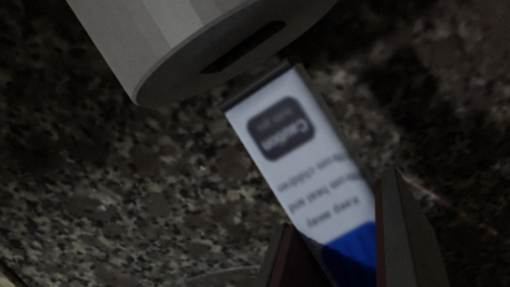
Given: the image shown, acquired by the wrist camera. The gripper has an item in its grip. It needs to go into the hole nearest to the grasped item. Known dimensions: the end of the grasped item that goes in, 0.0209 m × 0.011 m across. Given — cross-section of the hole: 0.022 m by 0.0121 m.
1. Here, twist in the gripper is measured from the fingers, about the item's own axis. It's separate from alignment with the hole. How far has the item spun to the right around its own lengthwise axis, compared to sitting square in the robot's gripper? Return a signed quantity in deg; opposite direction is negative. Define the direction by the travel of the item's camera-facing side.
-1
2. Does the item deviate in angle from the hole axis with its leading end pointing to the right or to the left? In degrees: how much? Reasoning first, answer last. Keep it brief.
Leading end at (257, 79)
50 mm back along its center line: (365, 260)
If it were straight, that would be at (363, 262)
The difference has a component of 2.9 px to the right
At about 3.97 px/mm, that's 2.9 / 3.97 = 0.7 mm
Its rear end leans asin(0.7 / 50) = 1° that way, so its leading end points to the left
=> Left, 1°
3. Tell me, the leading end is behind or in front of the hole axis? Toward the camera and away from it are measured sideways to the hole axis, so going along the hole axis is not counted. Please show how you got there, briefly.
Leading end at (257, 79), hole at (243, 48)
Gap along the axis ≈ 7.8 mm
Pushed straight in, it lands at (239, 47)
Its miss has a component of 3.4 px toward the viewer
Scale that way ≈ 1.01 px/mm
Offset = 3.4 / 1.01 = 3.4 mm
=> In front
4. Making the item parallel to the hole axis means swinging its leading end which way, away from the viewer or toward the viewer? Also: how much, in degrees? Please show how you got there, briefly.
If it were straight, the item would be seen about 82° from end-on
It's seen about 83° from end-on
Its rear end leans 83 - 82 = 1° away from the viewer, so its leading end points toward the viewer
=> Away, 1°
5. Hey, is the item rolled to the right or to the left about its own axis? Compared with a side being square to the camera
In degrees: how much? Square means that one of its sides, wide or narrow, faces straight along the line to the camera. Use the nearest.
Left, 20°
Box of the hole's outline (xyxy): [198, 20, 286, 74]
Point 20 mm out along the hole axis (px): (288, 127)
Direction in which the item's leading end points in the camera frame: [-0.50, -0.83, -0.24]
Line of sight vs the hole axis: 78°
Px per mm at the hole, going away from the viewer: 1.0
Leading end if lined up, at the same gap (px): (261, 79)
